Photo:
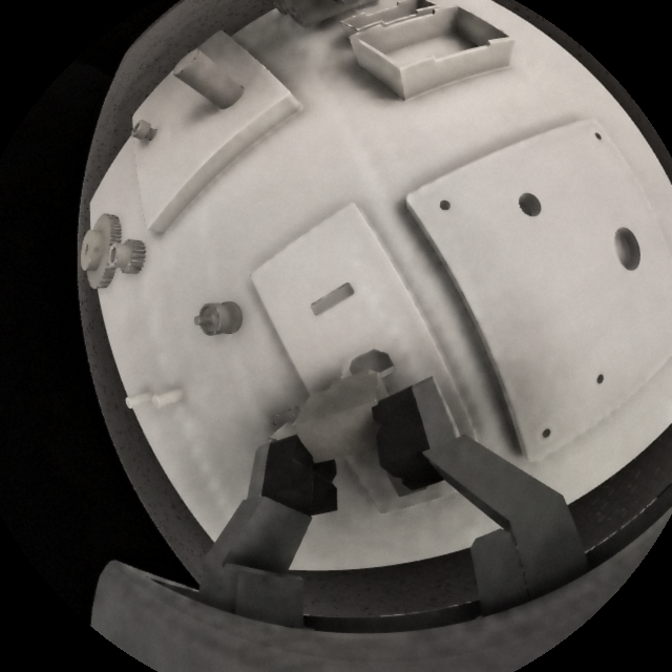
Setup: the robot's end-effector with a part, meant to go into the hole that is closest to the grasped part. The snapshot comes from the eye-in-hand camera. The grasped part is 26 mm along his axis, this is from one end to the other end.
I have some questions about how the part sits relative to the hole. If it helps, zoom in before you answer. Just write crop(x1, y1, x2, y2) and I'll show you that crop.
crop(320, 330, 450, 460)
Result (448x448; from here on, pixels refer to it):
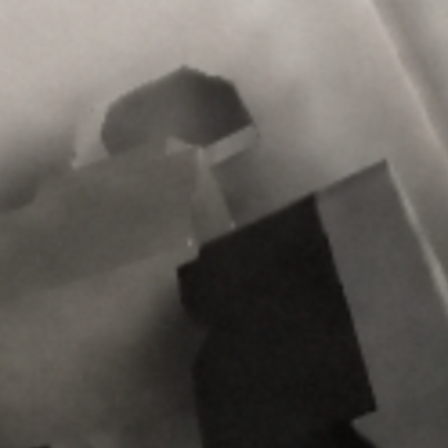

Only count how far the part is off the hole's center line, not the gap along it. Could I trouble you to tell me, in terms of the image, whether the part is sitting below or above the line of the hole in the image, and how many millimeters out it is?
Below, 3.7 mm

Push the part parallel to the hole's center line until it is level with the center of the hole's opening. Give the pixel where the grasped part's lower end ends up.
x=142, y=170

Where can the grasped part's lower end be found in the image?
x=122, y=195

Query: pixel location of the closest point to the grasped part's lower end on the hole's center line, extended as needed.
x=137, y=158

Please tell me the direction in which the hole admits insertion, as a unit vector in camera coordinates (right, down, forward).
[0.30, -0.12, 0.95]

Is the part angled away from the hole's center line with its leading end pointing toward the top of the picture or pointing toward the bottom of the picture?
up

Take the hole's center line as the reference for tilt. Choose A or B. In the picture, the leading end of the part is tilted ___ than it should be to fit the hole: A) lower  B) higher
B

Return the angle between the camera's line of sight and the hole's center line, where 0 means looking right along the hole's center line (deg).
17.9°

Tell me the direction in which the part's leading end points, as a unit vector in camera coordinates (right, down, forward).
[0.18, -0.26, 0.95]

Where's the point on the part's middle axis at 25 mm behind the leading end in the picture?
x=79, y=354

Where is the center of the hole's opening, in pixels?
x=156, y=136
